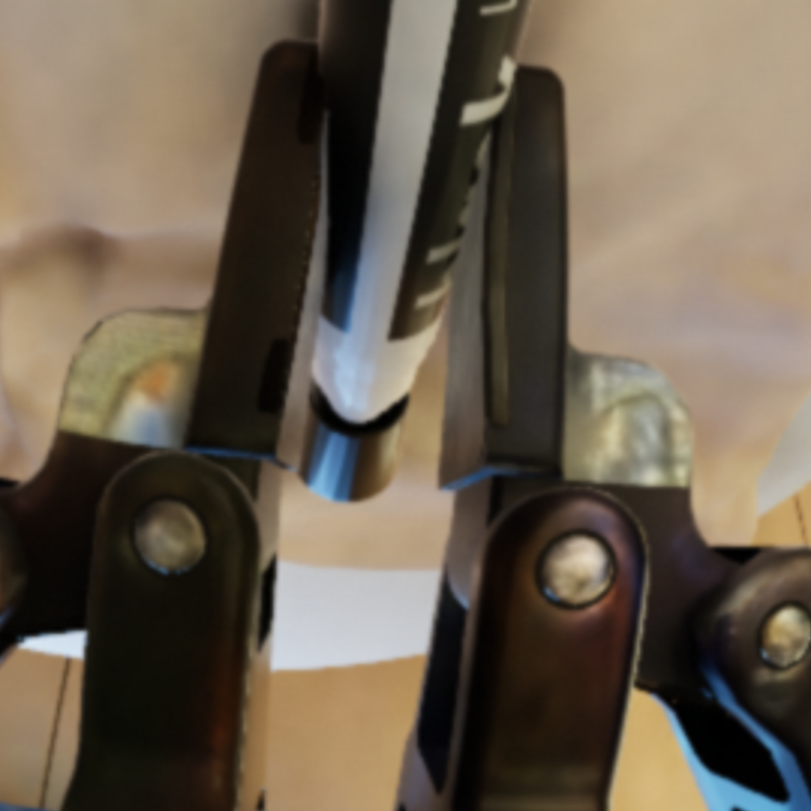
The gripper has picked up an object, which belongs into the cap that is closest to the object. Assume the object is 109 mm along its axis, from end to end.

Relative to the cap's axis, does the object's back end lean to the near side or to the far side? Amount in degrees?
1 degree to the near side

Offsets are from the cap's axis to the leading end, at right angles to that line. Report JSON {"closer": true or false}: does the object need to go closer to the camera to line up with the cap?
{"closer": false}

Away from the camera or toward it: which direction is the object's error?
Toward the camera.

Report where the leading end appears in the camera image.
[357, 398]

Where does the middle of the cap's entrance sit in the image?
[358, 390]

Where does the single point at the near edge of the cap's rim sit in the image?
[350, 431]

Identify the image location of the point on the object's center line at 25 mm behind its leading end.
[375, 300]

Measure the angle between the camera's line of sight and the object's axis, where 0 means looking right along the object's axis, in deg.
29

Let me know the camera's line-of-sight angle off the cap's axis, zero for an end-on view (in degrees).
31

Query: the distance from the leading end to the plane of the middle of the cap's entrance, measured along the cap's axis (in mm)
0.5

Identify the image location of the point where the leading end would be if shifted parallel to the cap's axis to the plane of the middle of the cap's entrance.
[357, 400]
